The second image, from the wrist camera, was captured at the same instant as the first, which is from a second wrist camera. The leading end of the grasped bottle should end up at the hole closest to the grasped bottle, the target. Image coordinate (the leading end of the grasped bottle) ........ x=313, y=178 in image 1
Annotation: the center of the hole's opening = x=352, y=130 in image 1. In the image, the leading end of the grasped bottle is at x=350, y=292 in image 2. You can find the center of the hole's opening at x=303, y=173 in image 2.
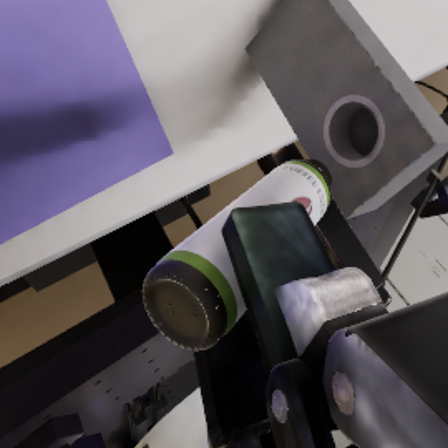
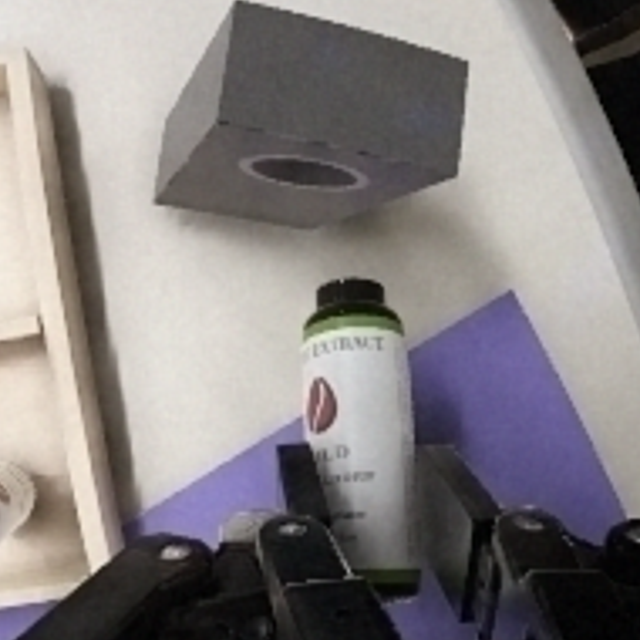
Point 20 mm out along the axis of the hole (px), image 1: x=326, y=131
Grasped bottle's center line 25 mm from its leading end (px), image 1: x=279, y=211
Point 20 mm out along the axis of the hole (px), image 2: x=292, y=252
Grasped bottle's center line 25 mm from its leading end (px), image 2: x=357, y=396
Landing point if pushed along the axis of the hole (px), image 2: x=365, y=172
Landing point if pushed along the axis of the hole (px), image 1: x=353, y=171

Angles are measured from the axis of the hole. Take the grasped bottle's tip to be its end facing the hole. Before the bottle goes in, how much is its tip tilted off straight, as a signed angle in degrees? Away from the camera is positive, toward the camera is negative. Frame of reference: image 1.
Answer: +9°

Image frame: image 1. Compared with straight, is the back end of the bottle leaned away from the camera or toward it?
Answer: Toward the camera

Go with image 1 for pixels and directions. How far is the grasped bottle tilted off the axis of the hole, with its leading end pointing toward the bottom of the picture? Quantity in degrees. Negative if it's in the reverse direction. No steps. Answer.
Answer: -20

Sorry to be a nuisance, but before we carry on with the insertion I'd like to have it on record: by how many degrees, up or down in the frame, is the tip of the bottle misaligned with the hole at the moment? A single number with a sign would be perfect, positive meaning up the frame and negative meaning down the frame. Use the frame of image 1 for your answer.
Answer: +20°
